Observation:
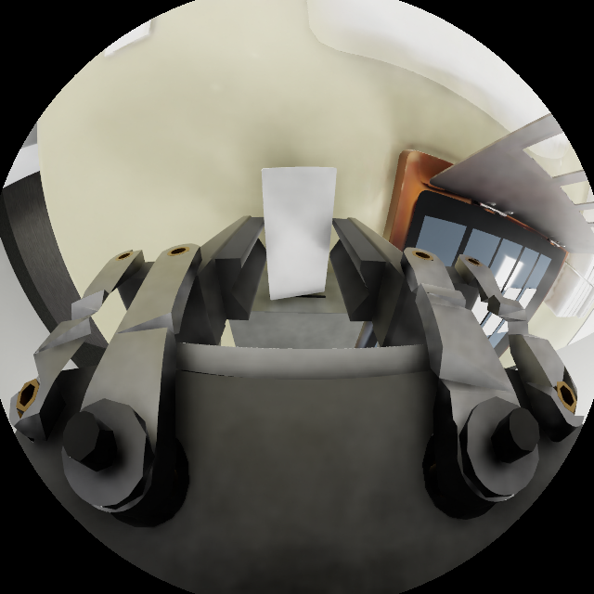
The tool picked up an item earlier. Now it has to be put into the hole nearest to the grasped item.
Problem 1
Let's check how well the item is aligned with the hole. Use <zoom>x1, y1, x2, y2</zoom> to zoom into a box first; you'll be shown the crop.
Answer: <zoom>160, 140, 390, 370</zoom>
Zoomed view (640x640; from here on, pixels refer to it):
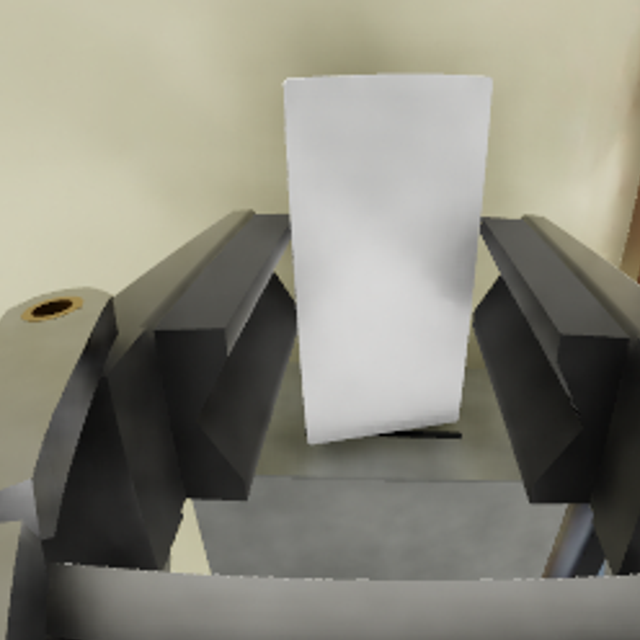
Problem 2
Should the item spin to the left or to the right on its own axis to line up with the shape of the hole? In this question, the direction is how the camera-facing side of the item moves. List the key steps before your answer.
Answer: Across its leading end, its midline runs from (307, 443) to (457, 419)
Matched to the hole, that would run from (307, 430) to (461, 431)
So it's rolled about 14° to the right
Final answer: left
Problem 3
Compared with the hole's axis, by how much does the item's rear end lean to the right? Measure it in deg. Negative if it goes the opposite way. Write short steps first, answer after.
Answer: Leading end at (384, 431)
50 mm back along its center line: (389, 213)
If it were straight, that would be at (396, 209)
The difference has a component of 7.4 px to the left
At about 5.76 px/mm, that's 7.4 / 5.76 = 1.3 mm
Its rear end leans asin(1.3 / 50) = 1° that way, so its leading end points to the right
Final answer: -1
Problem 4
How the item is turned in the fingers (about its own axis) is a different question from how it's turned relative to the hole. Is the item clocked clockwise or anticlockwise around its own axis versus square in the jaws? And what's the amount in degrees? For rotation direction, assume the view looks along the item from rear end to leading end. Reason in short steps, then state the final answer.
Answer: Across its leading end, its midline runs from (307, 443) to (457, 419)
Square in the fingers, that would run from (307, 430) to (461, 432)
So it's rolled about 14° anticlockwise
Final answer: 14° anticlockwise
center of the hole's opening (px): (383, 433)
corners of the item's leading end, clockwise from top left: (307, 441), (456, 418), (458, 421), (308, 445)
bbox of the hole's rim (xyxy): [304, 428, 462, 439]
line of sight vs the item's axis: 49°
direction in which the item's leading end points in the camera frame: [-0.01, 0.75, 0.66]
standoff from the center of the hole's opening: 1.9 mm
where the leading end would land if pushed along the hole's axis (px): (384, 437)
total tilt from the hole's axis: 3°
